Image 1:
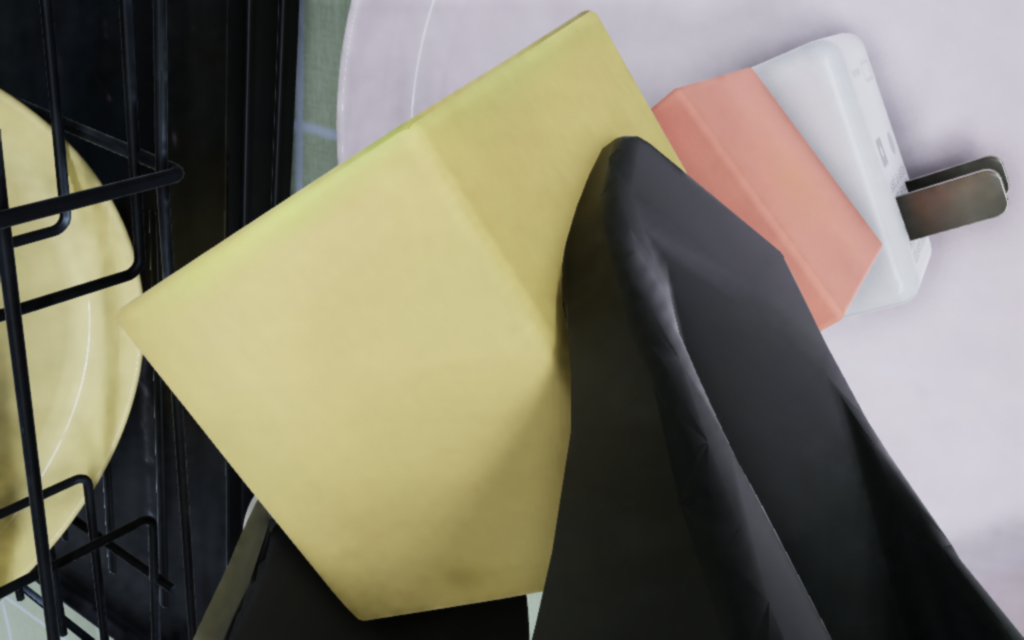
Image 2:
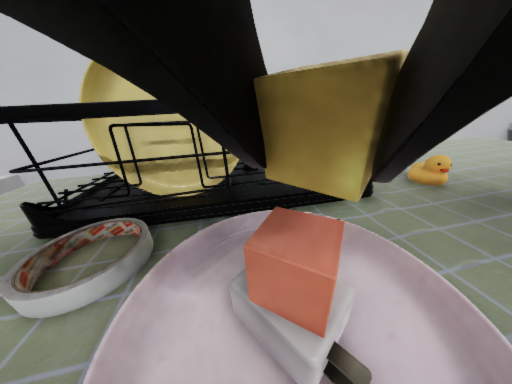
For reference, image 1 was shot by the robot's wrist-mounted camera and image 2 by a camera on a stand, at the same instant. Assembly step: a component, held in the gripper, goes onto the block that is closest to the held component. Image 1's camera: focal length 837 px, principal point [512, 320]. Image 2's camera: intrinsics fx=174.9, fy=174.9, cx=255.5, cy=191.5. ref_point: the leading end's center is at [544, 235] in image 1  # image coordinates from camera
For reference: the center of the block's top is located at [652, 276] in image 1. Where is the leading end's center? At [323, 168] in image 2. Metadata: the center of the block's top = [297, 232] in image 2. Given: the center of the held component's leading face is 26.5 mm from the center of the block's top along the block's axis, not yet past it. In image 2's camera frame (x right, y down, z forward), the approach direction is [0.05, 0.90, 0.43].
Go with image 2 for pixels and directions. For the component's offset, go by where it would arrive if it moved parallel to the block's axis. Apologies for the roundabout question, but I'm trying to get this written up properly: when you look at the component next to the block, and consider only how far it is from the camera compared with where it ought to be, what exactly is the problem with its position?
It's too far from the camera

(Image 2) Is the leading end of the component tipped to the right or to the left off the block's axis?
Right

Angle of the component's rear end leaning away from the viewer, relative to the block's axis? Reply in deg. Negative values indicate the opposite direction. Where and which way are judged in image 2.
-11

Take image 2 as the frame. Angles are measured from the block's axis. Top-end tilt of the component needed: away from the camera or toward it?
The top end needs tilting 11° away from the camera.

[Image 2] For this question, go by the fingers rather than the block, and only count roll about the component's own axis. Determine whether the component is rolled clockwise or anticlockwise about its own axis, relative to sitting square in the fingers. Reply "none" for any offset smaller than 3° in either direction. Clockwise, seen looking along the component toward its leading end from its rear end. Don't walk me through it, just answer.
Clockwise

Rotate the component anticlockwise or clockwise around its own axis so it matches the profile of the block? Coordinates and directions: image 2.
Anticlockwise

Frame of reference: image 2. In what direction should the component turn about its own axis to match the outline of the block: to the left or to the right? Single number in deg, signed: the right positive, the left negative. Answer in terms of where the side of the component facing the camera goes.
11

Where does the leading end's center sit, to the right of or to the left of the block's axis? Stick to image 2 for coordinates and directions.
Right

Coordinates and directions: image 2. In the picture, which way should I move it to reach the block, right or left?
left

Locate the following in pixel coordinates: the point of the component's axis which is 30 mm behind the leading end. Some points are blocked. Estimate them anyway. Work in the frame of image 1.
[406, 394]

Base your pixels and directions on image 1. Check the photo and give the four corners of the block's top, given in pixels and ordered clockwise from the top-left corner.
[492, 241], [676, 84], [847, 318], [632, 436]

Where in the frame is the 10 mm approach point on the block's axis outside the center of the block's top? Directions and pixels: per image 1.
[623, 299]

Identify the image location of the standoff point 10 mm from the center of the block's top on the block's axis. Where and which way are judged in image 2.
[299, 212]

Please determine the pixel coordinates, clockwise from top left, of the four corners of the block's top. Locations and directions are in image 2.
[275, 205], [345, 220], [337, 279], [242, 245]

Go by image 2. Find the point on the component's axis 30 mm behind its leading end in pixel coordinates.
[329, 81]

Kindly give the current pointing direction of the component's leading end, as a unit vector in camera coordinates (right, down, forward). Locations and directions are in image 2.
[0.16, 0.81, 0.57]

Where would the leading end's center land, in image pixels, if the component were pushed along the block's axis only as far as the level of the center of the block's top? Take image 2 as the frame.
[317, 222]

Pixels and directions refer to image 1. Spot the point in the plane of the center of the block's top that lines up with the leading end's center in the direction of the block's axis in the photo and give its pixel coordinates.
[638, 185]
